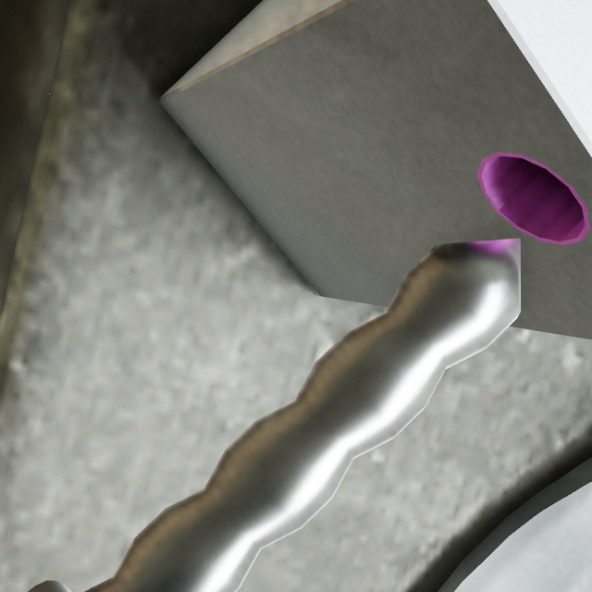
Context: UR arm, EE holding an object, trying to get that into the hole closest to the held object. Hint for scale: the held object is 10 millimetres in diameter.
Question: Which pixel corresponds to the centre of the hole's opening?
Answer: x=531, y=199
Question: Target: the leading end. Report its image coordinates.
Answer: x=520, y=238
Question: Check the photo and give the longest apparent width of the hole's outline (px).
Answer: 117 px
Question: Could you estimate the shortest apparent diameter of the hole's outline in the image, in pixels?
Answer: 62 px
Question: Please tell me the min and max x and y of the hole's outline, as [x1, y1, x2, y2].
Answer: [482, 155, 584, 241]
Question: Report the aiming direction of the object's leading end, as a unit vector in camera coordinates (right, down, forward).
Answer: [0.72, -0.70, 0.01]
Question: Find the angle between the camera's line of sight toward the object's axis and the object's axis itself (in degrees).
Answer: 66°
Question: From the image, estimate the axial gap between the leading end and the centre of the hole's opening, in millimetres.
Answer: 8 mm
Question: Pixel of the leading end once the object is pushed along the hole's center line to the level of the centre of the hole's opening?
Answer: x=575, y=181
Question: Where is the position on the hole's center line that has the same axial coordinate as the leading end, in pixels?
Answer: x=480, y=251
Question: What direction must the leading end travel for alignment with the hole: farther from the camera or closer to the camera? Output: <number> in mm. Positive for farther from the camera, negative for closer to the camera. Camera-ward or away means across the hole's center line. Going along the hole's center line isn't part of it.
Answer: 7
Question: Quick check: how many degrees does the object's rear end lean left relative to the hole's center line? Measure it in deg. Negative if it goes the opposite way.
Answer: 1
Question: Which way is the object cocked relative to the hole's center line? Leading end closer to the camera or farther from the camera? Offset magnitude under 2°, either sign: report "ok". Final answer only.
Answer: closer
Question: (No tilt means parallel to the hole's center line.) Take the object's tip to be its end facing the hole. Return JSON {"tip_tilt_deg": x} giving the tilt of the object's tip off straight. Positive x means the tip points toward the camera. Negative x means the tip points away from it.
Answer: {"tip_tilt_deg": 4}
